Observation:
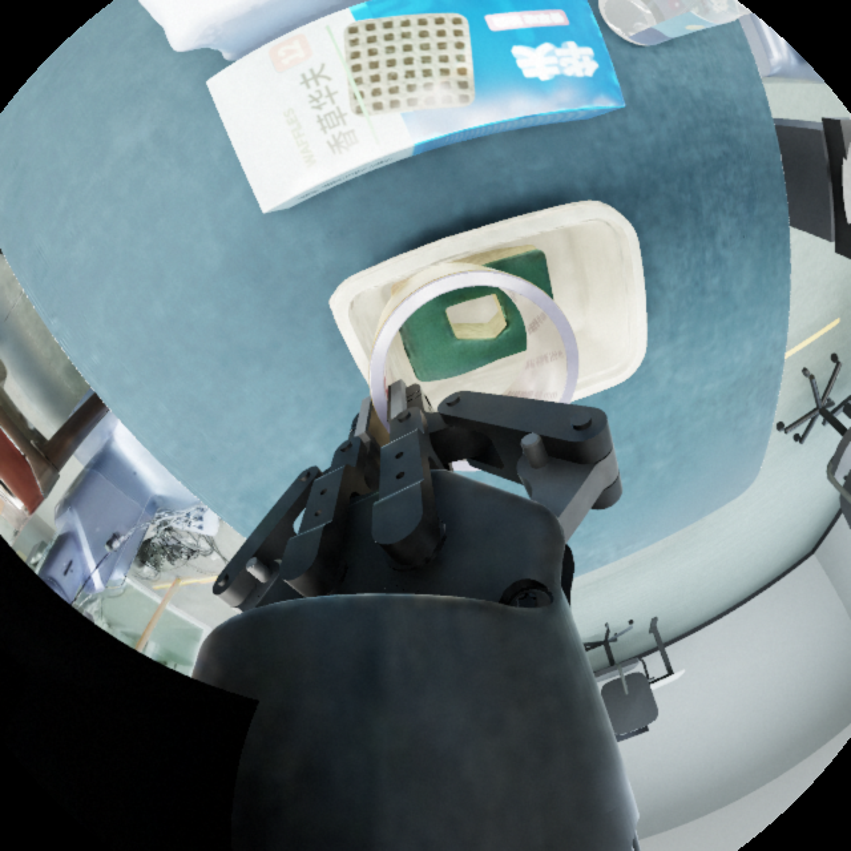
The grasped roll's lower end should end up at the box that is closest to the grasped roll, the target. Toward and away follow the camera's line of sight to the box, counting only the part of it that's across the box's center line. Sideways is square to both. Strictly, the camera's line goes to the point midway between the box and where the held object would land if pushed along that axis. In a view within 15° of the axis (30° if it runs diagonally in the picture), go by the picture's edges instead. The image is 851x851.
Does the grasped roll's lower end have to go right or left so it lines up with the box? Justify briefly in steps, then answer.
Leading end at x=458, y=345, box at x=512, y=334
Gap along the axis ≈ 12.4 mm
Pushed straight in, it lands at x=454, y=336
Its miss has a component of 52.1 px left
Scale that way ≈ 1.72 px/mm
Offset = 52.1 / 1.72 = 30.3 mm
Answer: right
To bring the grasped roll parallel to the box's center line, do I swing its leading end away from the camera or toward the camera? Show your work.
Leading end at x=458, y=345
50 mm back along its center line: x=476, y=378
If it were straight, that would be at x=474, y=394
The difference has a component of 12.8 px toward the camera
At about 2.01 px/mm, that's 12.8 / 2.01 = 6.4 mm
Its tail end leans asin(6.4 / 50) = 7° that way, so its leading end points away from the camera
Answer: toward
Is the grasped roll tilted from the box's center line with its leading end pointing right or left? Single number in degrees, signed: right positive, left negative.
-5
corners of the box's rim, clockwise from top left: x=338, y=299, x=622, y=211, x=637, y=370, x=412, y=445
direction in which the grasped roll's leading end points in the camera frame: [-0.07, -0.47, 0.88]
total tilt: 9°
